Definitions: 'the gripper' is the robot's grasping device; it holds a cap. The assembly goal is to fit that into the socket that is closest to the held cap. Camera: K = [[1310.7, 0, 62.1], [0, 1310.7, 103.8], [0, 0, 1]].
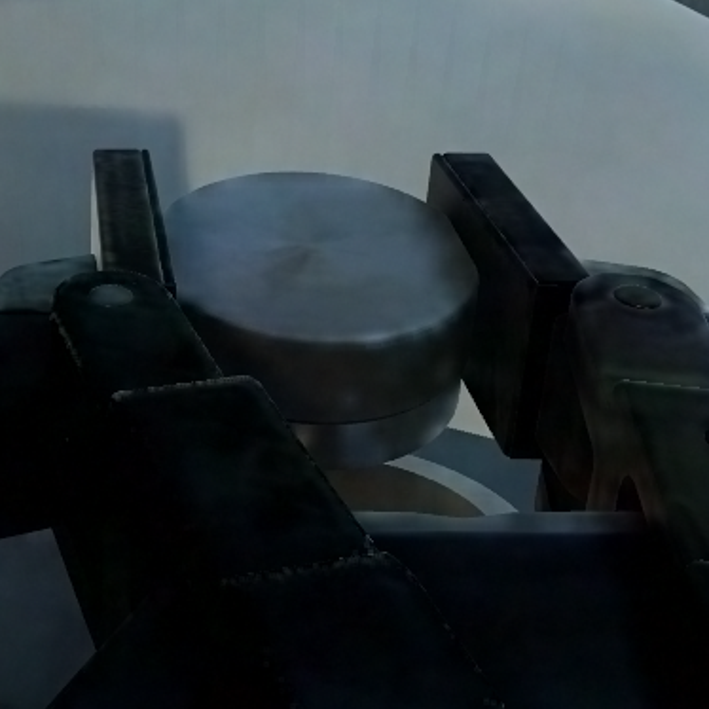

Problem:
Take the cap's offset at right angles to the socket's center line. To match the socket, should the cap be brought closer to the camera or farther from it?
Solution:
Farther
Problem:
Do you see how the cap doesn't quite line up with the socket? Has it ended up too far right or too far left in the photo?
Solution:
It's ended up too far left.
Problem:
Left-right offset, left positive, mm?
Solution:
5.7 mm
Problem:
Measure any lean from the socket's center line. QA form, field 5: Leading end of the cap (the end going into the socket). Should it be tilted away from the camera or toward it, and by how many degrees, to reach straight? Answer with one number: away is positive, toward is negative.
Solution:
-14°
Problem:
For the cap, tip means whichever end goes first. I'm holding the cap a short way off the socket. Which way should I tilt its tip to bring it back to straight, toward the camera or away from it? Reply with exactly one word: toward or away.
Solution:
toward
